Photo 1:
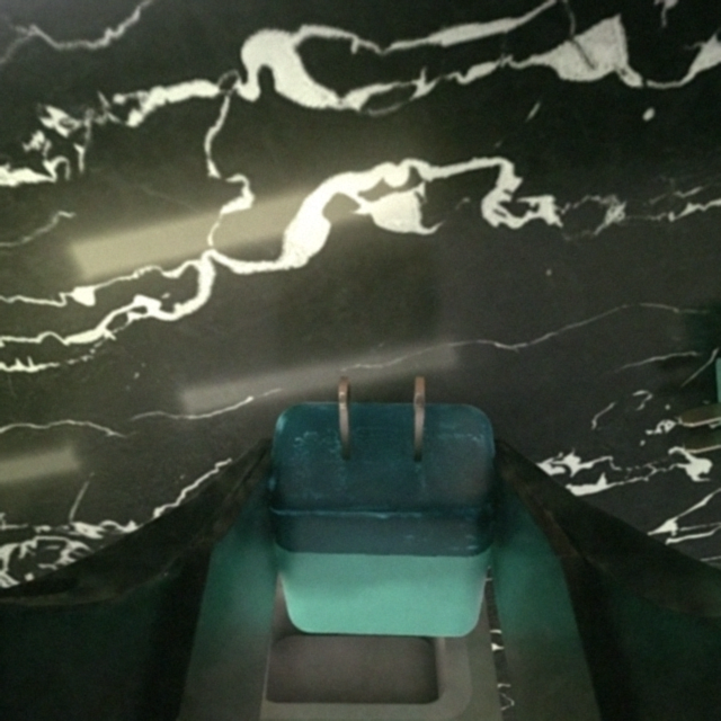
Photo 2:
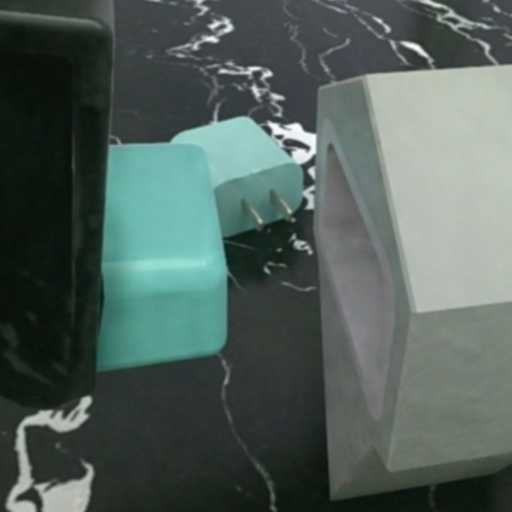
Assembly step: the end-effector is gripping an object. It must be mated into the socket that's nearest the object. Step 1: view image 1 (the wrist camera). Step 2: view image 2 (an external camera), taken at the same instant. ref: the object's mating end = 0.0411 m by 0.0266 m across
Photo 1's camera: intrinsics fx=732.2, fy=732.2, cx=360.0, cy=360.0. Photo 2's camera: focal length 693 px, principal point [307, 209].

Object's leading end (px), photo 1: [383, 586]
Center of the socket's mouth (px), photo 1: [351, 641]
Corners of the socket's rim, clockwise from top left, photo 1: [265, 585], [439, 586], [450, 704], [251, 702]
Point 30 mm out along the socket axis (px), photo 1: [351, 566]
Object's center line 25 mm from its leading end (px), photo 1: [383, 517]
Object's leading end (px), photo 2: [216, 242]
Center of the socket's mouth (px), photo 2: [348, 258]
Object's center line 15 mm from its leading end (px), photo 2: [138, 249]
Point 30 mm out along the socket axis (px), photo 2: [194, 275]
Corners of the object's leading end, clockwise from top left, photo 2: [205, 135], [229, 265], [228, 360], [207, 225]
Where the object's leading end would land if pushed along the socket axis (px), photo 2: [340, 229]
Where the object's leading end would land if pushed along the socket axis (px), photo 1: [381, 647]
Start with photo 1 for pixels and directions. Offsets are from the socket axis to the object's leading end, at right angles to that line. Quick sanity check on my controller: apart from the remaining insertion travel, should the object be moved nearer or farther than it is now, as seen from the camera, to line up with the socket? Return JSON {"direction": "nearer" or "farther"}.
{"direction": "farther"}
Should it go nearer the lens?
No
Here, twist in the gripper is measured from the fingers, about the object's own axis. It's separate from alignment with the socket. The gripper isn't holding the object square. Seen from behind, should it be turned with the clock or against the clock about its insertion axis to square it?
It should be turned against the clock.
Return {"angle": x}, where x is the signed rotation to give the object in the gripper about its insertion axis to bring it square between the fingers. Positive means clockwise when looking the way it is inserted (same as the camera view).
{"angle": -1.7}
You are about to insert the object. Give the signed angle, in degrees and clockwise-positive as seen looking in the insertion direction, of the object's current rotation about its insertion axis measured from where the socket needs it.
+2.4°
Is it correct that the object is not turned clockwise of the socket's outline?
No
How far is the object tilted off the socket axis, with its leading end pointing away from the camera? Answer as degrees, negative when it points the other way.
2.7
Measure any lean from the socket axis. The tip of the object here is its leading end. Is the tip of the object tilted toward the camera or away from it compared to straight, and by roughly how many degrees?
Away from the camera, 2.7°
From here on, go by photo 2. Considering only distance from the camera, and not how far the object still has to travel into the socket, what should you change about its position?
Move it closer to the camera
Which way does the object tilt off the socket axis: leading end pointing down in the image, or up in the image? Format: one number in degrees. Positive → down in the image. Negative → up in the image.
0.9
